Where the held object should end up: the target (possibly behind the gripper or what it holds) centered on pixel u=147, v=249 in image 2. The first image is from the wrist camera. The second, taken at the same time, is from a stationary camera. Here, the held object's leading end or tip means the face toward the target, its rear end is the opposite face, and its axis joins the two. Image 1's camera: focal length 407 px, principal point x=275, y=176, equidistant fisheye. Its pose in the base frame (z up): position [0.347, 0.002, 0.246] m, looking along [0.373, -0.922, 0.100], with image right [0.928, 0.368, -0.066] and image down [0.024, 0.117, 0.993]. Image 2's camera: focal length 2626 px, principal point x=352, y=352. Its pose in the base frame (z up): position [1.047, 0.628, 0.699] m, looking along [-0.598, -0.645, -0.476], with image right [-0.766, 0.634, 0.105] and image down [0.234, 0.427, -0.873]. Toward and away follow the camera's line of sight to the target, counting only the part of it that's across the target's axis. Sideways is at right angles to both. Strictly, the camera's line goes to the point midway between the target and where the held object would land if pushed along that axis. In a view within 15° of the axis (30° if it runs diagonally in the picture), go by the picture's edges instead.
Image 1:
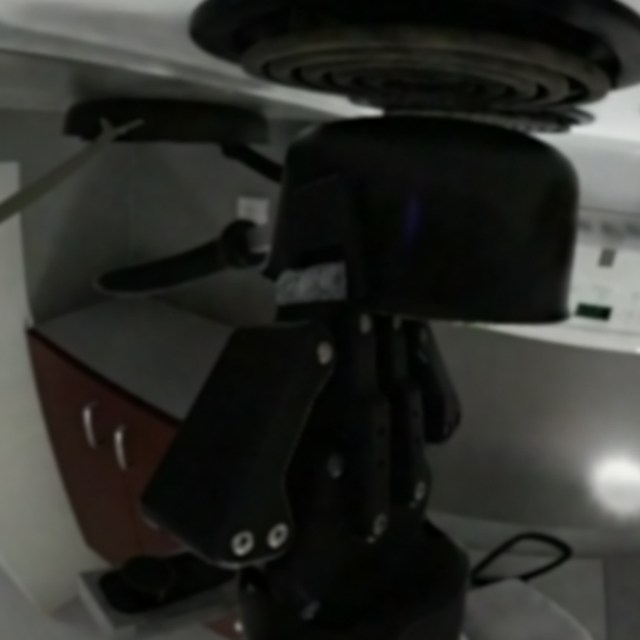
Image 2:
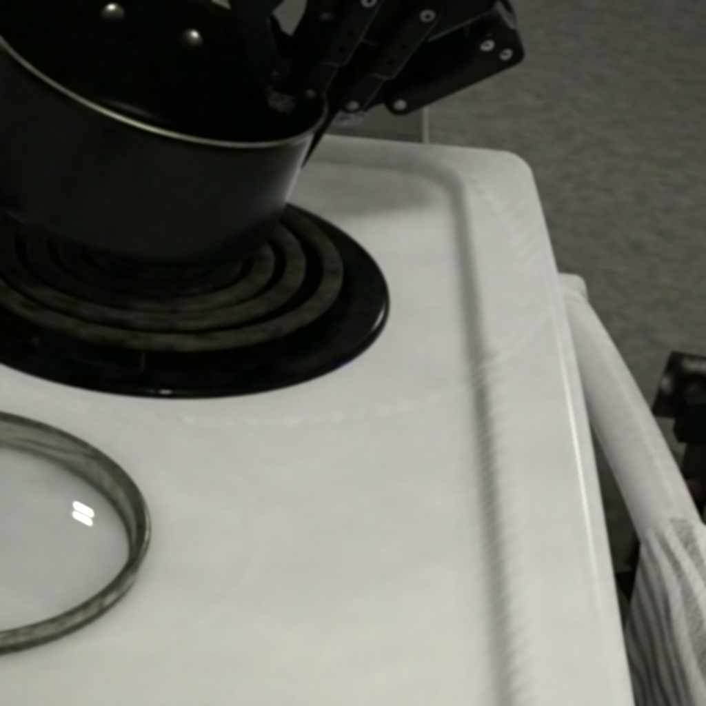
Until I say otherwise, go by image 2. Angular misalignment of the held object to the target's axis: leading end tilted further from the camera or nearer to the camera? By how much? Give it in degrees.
further, 2°
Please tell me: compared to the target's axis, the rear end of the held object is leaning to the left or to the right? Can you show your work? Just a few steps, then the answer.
Leading end at x=108, y=187
50 mm back along its center line: x=147, y=79
If it were straight, that would be at x=116, y=71
The difference has a component of 31.1 px to the right
At about 2.58 px/mm, that's 31.1 / 2.58 = 12.1 mm
Its rear end leans asin(12.1 / 50) = 14° that way, so its leading end points to the left
Answer: right
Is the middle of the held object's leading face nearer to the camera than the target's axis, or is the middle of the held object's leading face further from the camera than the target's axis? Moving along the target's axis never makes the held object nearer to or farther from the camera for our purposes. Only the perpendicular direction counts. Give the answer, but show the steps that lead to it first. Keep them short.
Image 2: leading end at x=108, y=187, target at x=147, y=249
Image 1: leading end at x=434, y=155, target at x=423, y=88
Let g be the gap along the axis, d the offset away from image 2's camera, and s the offset to the right in image 2
s ≈ -17.1 mm
In image 2 it looks 23.6 mm out along the axis: 0.89 g + 0.45 d = 23.6
In image 1 it looks 7.1 mm across the axis (right is positive): -0.98 d - 0.19 s = 7.1
Solving: g = 28.5 mm, d = -3.9 mm
Answer: nearer
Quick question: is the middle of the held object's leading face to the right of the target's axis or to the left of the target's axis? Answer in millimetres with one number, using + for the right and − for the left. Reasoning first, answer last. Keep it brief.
Leading end at x=108, y=187, target at x=147, y=249
Gap along the axis ≈ 28.4 mm
Pushed straight on, it lands at x=104, y=250
Its miss has a component of 42.4 px to the left
Scale that way ≈ 2.48 px/mm
Offset = 42.4 / 2.48 = 17.1 mm
Answer: -17.1
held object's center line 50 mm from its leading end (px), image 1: x=421, y=264
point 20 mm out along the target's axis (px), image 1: x=420, y=134
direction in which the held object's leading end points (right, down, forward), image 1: [0.16, -0.98, 0.13]
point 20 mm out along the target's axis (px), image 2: x=150, y=205
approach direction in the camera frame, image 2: [-0.10, 0.87, 0.48]
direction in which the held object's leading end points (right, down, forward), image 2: [-0.34, 0.81, 0.47]
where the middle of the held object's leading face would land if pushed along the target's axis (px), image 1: x=438, y=94
